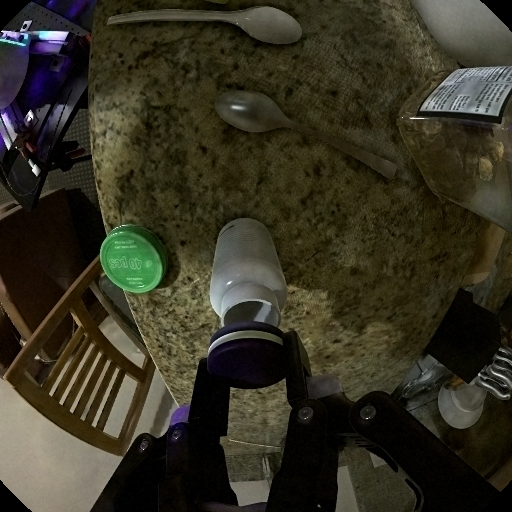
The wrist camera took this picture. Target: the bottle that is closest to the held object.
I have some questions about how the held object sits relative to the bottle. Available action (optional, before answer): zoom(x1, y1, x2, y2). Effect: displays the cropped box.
zoom(200, 290, 320, 410)
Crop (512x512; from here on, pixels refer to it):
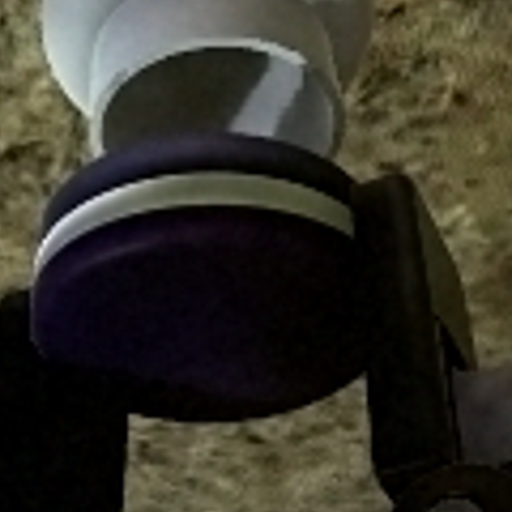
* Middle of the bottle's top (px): (217, 135)
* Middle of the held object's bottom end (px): (209, 246)
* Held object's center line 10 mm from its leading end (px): (211, 314)
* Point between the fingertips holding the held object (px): (225, 281)
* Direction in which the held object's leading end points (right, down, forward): [-0.04, -0.49, 0.87]
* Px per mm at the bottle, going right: 7.6
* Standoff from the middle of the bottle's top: 19.2 mm
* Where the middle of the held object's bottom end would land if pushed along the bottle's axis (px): (201, 133)

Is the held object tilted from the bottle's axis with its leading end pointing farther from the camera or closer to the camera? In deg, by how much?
Closer, 1 degree
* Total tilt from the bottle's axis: 2 degrees
